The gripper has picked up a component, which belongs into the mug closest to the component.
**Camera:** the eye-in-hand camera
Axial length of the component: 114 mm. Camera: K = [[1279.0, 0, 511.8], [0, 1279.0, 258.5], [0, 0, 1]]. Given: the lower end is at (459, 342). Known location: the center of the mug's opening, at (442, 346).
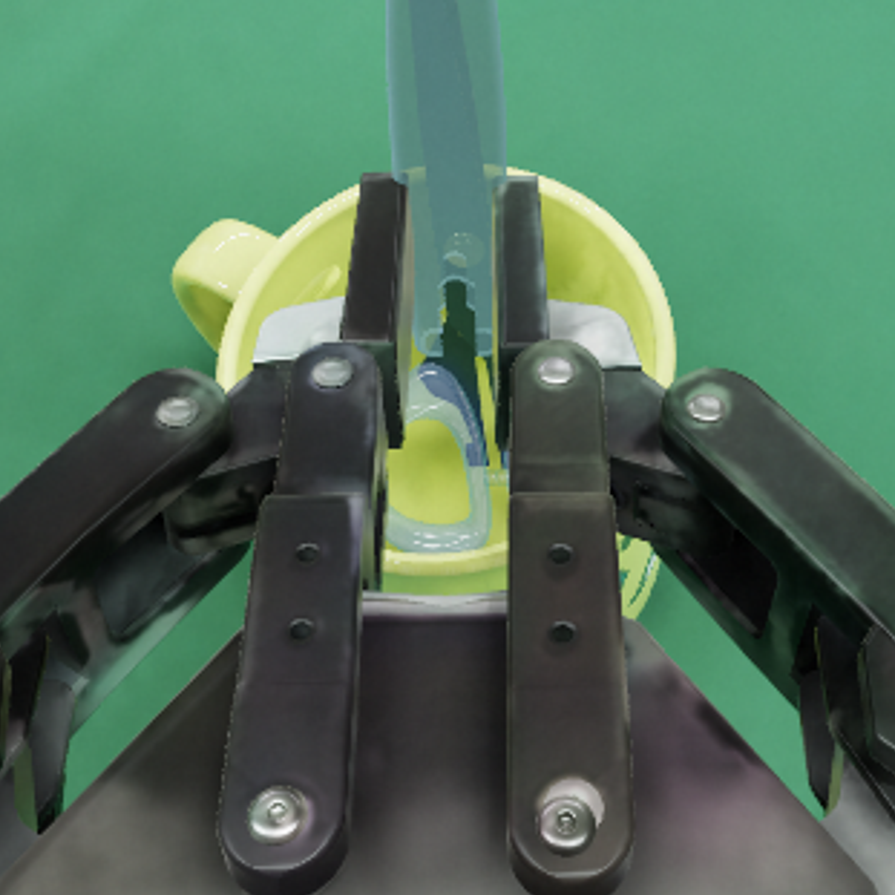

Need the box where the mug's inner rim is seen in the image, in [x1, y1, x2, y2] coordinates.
[231, 176, 657, 553]
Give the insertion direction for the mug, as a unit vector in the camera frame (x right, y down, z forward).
[0.09, 0.53, 0.84]
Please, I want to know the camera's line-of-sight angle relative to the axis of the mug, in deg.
29
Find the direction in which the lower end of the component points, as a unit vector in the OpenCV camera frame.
[-0.01, 0.53, 0.85]
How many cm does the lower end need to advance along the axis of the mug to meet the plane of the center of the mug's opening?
0.17 cm
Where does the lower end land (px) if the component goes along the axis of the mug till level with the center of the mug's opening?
(460, 346)
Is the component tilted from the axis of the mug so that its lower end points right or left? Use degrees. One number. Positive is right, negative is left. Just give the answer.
-6
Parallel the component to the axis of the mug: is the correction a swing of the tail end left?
yes
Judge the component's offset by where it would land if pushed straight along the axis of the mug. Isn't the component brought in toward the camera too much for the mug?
Yes
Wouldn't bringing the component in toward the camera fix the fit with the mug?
No
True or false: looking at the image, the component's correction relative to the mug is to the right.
False
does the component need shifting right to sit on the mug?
no
